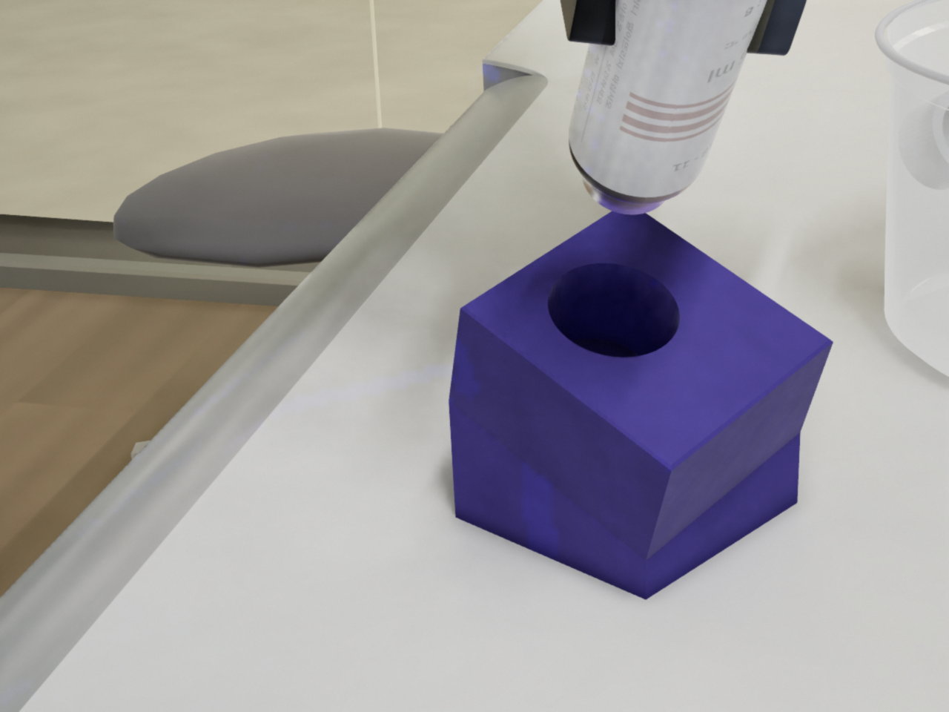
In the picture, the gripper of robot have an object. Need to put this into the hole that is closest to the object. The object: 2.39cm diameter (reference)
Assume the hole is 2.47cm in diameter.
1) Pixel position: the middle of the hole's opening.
(613, 308)
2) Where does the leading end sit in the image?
(626, 176)
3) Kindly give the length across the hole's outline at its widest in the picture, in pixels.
134
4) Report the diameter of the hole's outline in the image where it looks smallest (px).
92
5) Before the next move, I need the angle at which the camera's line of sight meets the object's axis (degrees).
37
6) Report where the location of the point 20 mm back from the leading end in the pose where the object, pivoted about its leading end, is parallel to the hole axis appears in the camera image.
(646, 83)
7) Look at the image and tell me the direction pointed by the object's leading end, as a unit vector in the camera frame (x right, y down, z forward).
[-0.10, 0.49, 0.87]
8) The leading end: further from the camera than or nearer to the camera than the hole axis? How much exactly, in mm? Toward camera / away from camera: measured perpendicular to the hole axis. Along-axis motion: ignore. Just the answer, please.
3.6 mm further
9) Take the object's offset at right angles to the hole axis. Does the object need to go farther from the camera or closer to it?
Closer to the camera, by 3.6 mm.
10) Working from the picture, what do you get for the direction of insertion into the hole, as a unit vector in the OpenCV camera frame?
[-0.10, 0.69, 0.72]
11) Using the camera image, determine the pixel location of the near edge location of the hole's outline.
(603, 355)
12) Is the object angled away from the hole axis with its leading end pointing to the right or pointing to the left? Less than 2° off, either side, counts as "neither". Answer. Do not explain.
left
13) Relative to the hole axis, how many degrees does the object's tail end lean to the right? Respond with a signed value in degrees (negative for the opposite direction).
3
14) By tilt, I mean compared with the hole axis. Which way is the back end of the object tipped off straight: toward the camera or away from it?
The back end is tipped toward the camera.
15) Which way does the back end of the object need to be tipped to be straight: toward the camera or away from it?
The back end needs to be tipped away from the camera.
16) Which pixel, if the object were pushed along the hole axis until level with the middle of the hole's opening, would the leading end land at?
(602, 292)
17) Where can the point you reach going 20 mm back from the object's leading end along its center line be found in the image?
(648, 105)
